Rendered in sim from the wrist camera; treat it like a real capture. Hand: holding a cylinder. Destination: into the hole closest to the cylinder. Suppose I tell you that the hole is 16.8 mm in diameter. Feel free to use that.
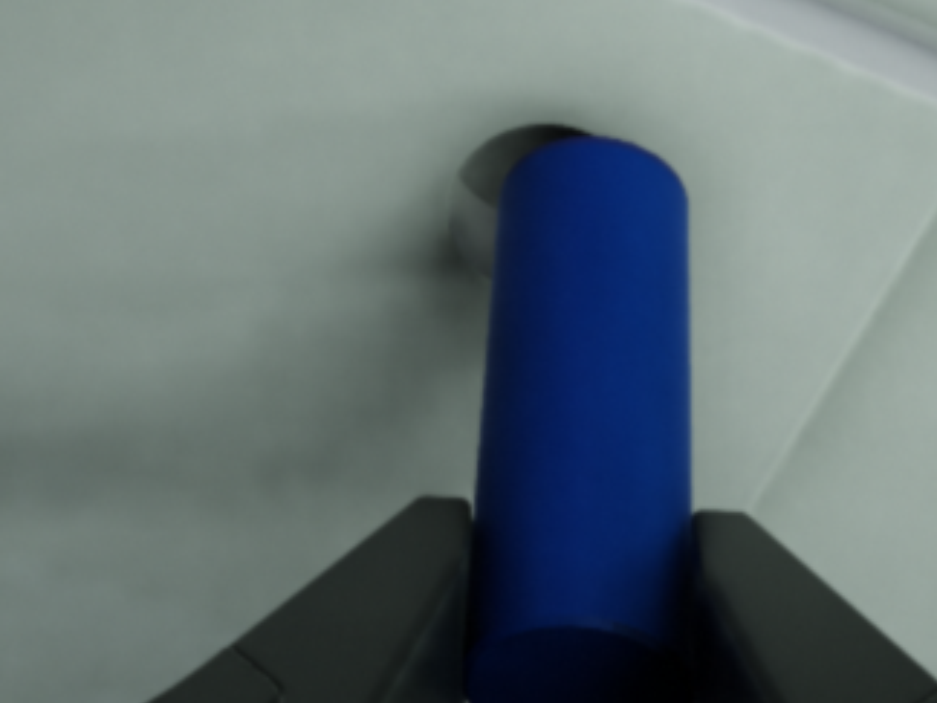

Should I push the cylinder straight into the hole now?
Not yet. Tilt the cylinder's back end 6° right and 14° towards the camera, pivoting on its leading end. Move the cylinder 4.3 mm left and 3.0 mm away from the camera. Then push it straight in.
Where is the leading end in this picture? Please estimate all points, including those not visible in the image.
(593, 202)
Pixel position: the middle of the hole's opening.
(544, 210)
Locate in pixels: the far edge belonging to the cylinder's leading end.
(601, 269)
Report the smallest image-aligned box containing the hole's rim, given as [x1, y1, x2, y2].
[447, 126, 640, 293]
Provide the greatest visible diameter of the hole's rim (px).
193 px
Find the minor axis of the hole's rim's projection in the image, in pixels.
166 px
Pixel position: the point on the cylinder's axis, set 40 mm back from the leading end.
(580, 585)
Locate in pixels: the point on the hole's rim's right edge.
(640, 202)
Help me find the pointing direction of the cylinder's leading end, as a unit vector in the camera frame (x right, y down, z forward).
[0.13, -0.61, 0.78]
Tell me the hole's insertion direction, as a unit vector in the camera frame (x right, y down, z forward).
[0.06, -0.39, 0.92]
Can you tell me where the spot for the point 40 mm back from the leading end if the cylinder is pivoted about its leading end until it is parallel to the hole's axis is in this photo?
(627, 483)
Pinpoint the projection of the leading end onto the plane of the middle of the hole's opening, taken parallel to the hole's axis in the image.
(589, 176)
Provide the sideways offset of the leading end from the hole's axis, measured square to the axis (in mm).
5.2 mm
